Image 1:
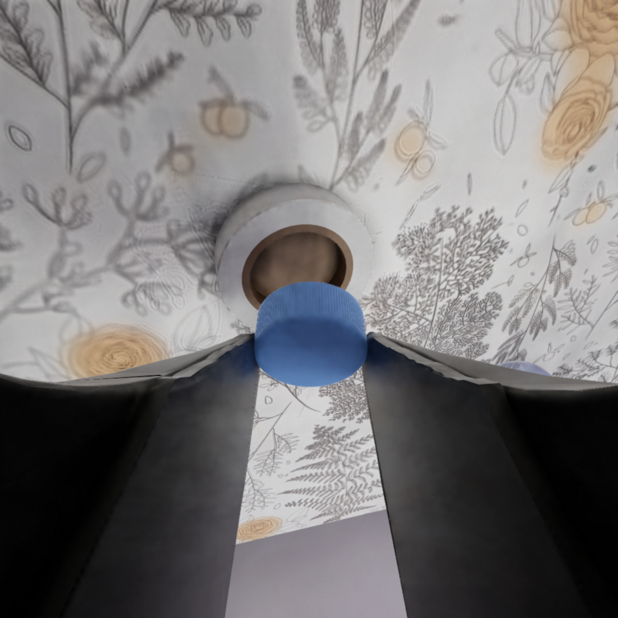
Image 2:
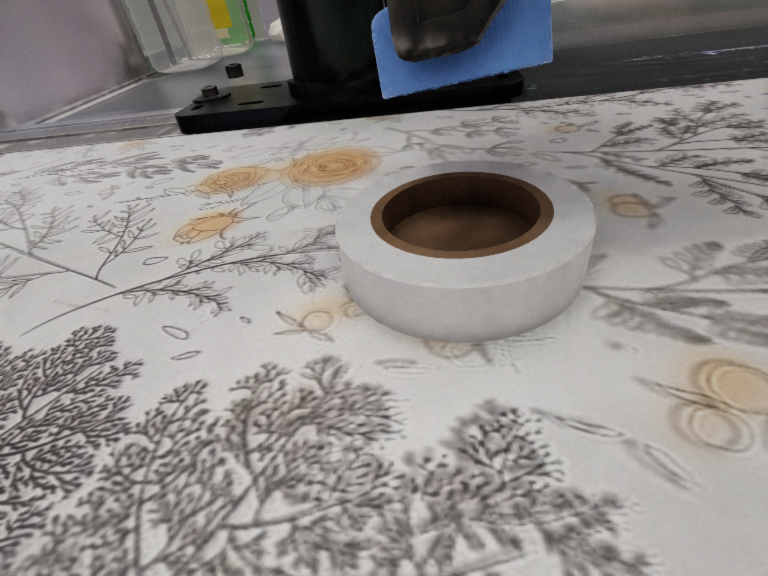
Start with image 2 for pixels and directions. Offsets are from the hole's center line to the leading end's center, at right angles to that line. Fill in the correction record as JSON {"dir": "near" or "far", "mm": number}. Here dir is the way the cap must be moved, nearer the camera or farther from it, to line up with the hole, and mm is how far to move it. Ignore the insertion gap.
{"dir": "near", "mm": 2.7}
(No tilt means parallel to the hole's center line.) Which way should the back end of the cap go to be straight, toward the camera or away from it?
Toward the camera, by 12.9°.
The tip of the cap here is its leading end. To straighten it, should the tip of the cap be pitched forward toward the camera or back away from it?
The tip should be pitched back away from the camera.
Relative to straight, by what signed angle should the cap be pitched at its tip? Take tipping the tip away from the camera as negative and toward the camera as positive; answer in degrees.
-12.9°
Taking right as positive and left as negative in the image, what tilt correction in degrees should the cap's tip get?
-6.6°
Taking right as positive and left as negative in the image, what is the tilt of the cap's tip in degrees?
6.6°
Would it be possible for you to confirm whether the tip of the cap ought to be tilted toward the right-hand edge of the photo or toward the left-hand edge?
It ought to be tilted toward the left-hand edge.
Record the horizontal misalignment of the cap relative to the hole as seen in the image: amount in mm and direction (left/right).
1.2 mm right
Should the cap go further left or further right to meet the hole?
left
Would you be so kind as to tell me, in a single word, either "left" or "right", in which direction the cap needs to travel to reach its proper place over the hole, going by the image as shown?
left
